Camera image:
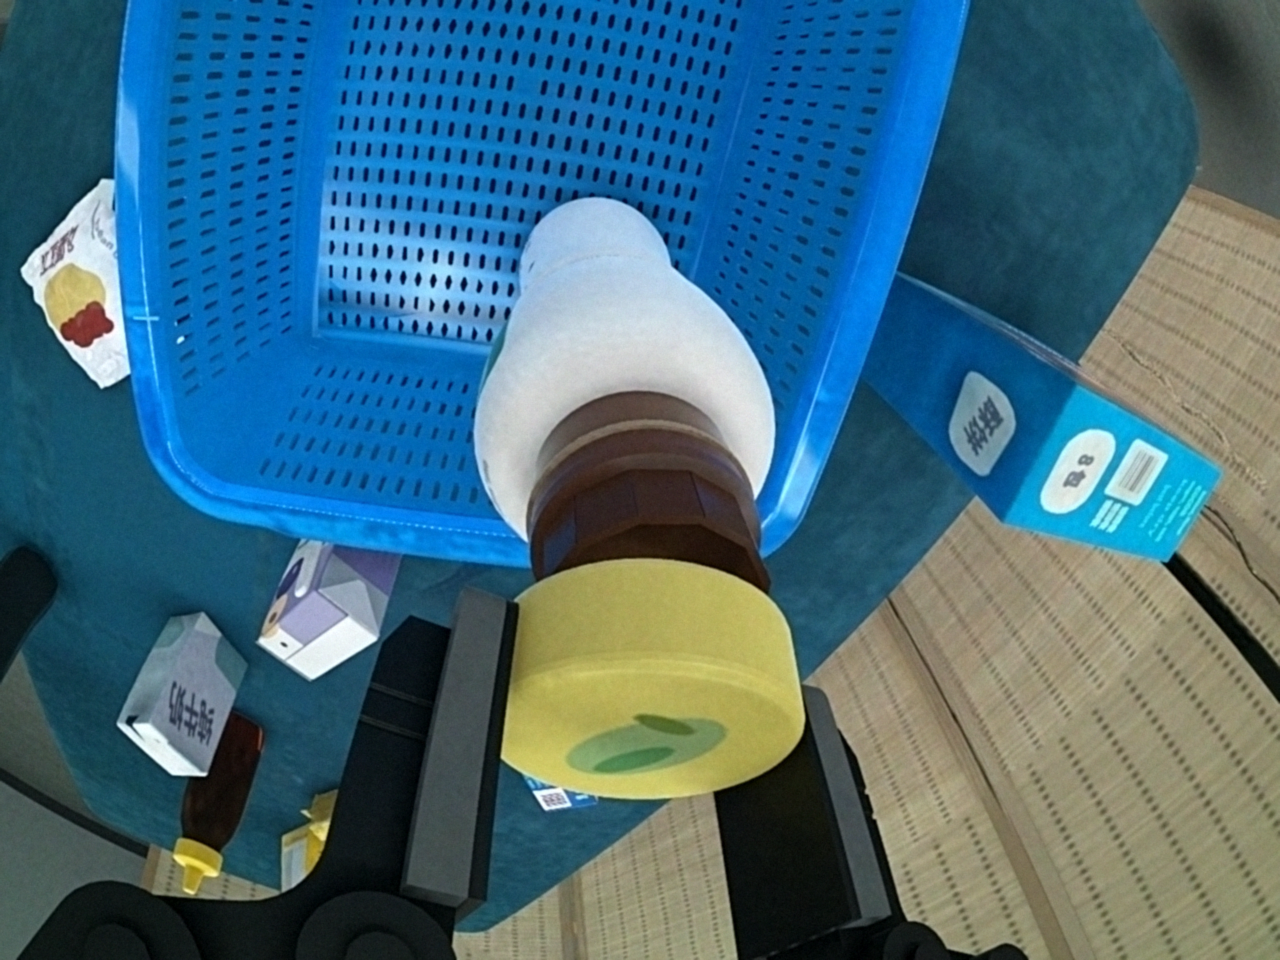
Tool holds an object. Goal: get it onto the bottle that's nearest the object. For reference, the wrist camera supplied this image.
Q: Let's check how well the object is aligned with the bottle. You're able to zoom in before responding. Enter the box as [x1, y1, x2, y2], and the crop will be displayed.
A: [390, 400, 900, 910]
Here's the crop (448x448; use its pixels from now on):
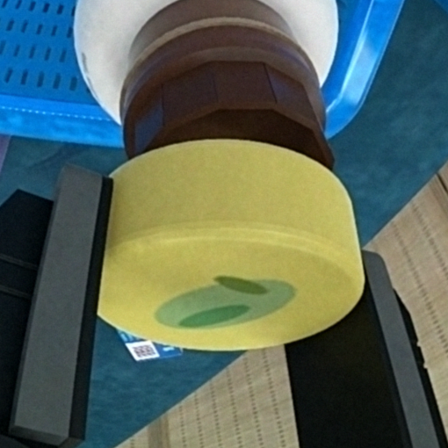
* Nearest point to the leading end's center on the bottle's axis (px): (242, 219)
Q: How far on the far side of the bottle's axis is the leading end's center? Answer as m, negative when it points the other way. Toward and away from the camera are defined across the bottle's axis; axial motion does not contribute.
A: -0.0005
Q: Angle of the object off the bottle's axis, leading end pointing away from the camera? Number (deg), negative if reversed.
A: -6
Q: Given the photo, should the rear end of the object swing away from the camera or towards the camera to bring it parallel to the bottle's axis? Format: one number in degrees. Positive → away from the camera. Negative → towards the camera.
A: -6
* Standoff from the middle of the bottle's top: 0.0083 m
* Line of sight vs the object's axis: 57°
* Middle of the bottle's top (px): (235, 182)
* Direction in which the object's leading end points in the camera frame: [0.00, -0.65, 0.76]
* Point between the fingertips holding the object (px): (211, 275)
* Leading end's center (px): (222, 220)
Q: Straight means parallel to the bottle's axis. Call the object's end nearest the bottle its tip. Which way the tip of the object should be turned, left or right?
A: It should be turned to the left.
